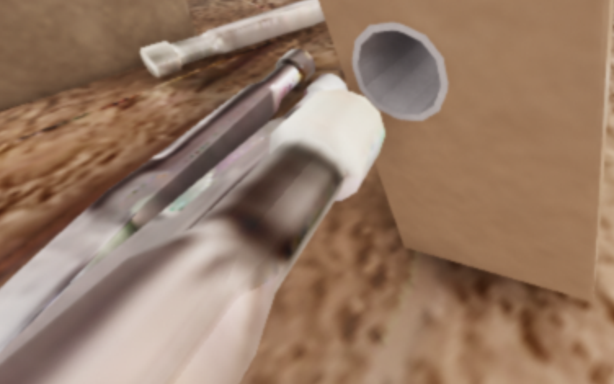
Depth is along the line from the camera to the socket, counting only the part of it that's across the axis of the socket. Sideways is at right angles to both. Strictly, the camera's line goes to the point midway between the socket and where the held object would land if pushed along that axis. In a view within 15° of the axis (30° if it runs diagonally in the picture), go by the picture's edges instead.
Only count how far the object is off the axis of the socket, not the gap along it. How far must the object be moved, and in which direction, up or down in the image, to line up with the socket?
0.7 mm up

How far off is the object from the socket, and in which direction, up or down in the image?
0.7 mm down

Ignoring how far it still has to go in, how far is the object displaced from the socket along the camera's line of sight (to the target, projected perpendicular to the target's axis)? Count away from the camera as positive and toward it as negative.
+11.1 mm

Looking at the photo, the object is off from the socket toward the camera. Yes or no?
No

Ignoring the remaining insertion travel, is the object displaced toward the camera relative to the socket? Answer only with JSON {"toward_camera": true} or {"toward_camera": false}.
{"toward_camera": false}

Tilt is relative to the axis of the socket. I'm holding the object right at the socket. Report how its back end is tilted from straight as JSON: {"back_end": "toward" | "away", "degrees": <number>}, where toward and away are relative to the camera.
{"back_end": "toward", "degrees": 13}

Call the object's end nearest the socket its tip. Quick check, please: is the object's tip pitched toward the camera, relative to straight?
No

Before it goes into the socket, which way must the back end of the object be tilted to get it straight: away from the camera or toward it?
The back end must be tilted 13° away from the camera.
